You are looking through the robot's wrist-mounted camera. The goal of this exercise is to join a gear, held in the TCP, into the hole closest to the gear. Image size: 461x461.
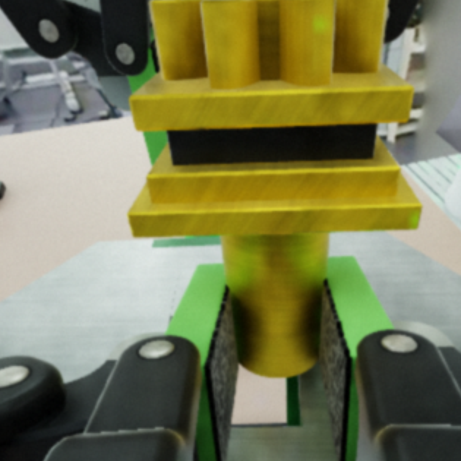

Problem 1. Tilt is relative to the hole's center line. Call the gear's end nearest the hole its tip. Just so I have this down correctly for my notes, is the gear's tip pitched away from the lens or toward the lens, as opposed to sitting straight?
Toward
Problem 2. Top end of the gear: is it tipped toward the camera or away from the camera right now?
away
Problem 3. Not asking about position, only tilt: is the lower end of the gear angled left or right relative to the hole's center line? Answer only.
left
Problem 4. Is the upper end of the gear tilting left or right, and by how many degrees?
Right, 2 degrees
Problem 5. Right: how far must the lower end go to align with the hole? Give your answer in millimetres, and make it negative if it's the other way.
-13.1
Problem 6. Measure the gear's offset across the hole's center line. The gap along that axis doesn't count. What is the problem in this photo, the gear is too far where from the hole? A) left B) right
B
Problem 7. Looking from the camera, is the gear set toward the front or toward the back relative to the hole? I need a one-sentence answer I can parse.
It is set toward the front.
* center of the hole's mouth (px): x=228, y=364
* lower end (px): x=278, y=346
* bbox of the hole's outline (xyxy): [147, 312, 301, 429]
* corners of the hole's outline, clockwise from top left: x=170, y=316, x=295, y=312, x=301, y=425, x=147, y=429
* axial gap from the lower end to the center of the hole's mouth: 7.3 mm
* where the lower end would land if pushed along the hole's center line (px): x=278, y=364
